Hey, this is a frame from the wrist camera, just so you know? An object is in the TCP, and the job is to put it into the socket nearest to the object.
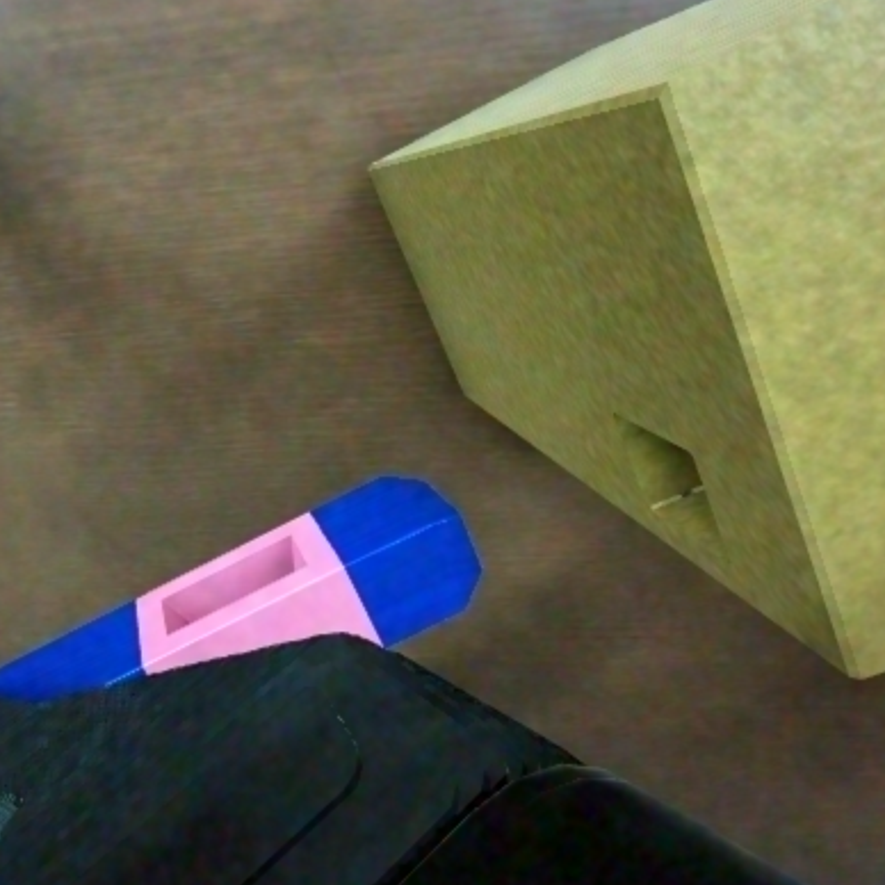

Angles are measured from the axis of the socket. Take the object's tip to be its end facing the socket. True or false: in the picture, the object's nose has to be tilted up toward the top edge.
False
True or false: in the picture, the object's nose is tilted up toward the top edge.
True
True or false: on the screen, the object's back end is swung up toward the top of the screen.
False
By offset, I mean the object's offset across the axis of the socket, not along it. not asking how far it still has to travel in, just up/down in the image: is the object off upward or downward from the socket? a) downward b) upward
b
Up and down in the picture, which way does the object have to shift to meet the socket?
Down
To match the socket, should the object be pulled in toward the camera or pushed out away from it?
Pushed out
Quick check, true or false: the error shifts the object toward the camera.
True
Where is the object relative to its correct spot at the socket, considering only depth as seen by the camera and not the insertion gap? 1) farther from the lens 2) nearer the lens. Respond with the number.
2
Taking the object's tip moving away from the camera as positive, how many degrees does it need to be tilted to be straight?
-6°
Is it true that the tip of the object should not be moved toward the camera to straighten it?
No
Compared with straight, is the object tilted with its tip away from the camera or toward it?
It's tilted with its tip away from the camera.
